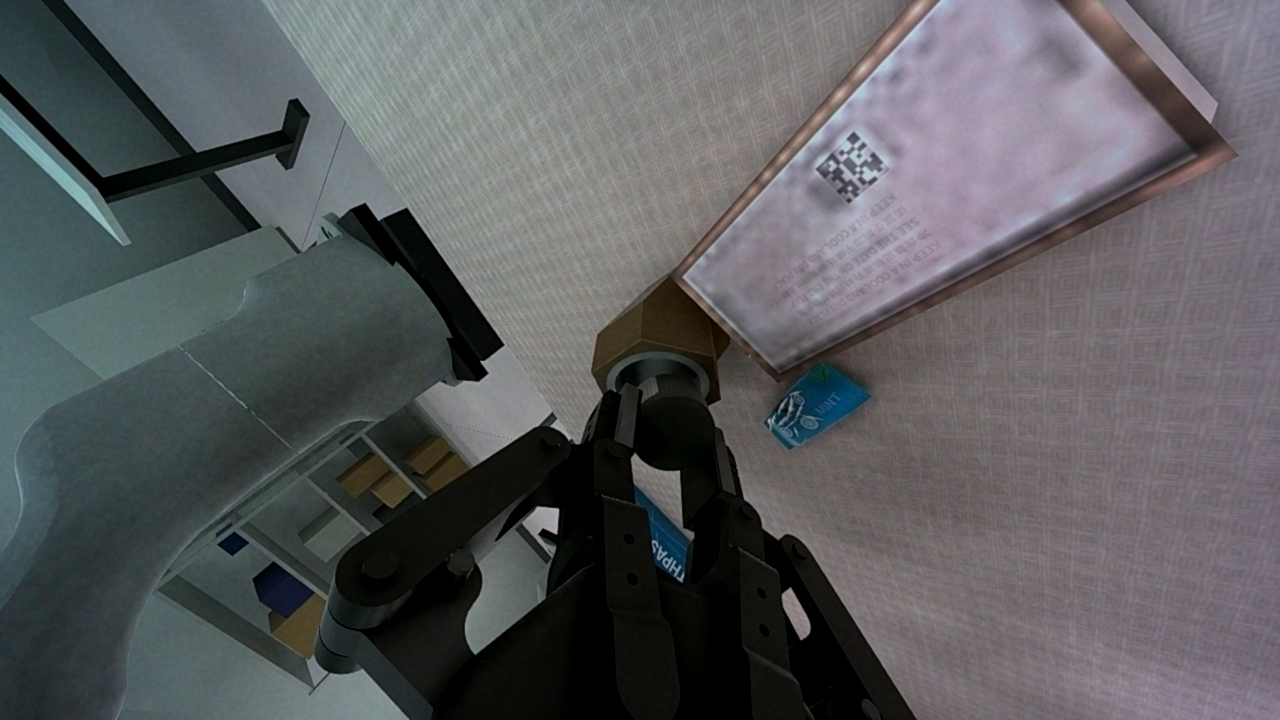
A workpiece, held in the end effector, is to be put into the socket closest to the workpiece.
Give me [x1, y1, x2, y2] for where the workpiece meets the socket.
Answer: [600, 320, 770, 490]
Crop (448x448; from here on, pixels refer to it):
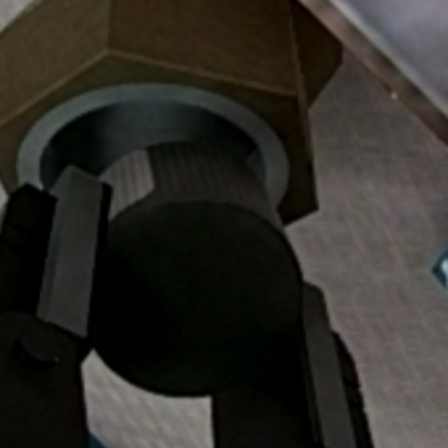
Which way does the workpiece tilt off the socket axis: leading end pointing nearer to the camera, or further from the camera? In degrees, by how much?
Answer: further, 29°
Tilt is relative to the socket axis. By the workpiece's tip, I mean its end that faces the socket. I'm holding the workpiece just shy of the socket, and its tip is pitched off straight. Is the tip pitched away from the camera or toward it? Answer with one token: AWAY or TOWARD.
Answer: AWAY
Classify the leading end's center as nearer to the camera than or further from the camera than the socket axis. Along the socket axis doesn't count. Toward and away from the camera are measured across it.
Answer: further
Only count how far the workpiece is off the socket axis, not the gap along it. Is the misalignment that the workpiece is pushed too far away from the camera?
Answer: Yes
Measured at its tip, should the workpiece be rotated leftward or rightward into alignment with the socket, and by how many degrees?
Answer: Rightward, 5°
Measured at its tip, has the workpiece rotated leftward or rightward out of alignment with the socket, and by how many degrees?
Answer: Leftward, 5°
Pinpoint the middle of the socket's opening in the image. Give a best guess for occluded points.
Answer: (151, 177)
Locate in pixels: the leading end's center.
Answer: (176, 231)
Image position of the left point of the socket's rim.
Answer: (38, 175)
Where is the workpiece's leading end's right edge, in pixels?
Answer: (275, 229)
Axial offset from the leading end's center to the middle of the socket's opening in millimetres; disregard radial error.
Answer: 7.3 mm
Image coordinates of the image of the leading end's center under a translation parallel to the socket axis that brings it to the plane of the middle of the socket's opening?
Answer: (176, 194)
